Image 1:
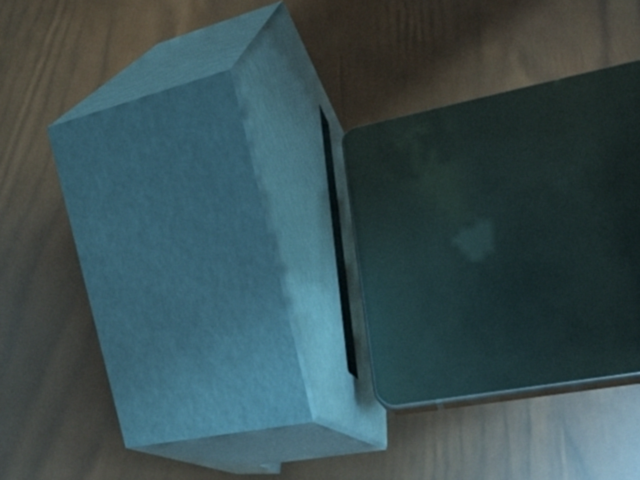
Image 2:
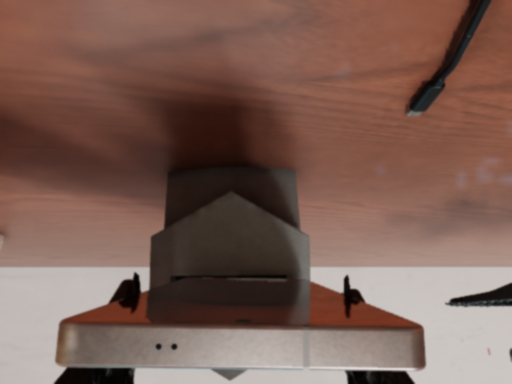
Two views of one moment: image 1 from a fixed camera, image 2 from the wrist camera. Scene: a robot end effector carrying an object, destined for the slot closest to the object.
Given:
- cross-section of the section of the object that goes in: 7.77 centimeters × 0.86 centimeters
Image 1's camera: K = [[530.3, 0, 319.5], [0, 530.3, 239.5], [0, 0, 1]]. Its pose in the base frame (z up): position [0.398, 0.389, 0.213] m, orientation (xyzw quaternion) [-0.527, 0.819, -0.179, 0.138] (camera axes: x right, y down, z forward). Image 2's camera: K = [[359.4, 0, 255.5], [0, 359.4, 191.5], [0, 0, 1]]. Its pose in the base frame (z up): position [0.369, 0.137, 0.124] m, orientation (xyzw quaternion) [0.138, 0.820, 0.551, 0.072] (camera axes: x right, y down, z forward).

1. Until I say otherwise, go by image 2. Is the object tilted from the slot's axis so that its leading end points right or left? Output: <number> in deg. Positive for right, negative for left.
0
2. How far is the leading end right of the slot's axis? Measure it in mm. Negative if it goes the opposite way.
10.2
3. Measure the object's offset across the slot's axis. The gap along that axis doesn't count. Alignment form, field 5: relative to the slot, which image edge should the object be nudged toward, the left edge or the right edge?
Left edge
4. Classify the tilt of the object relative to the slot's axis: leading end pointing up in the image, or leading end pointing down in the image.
Down
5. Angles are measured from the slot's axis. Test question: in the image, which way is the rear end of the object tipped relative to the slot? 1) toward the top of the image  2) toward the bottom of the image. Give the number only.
1
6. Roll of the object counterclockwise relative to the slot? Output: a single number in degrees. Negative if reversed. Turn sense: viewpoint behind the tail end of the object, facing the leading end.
-1
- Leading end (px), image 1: [357, 257]
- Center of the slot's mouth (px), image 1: [336, 227]
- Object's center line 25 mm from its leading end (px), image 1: [457, 238]
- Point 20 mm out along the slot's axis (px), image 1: [411, 210]
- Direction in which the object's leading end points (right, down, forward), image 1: [-0.96, 0.19, 0.19]
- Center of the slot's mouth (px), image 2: [230, 283]
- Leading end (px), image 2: [245, 284]
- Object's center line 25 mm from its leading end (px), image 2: [245, 288]
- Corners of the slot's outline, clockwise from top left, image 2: [170, 276], [289, 275], [290, 290], [170, 291]
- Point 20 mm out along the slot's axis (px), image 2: [229, 287]
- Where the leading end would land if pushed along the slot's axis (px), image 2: [245, 283]
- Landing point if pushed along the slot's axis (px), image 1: [340, 261]
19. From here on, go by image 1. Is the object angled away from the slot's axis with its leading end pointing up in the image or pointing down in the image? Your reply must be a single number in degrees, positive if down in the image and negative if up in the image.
-1
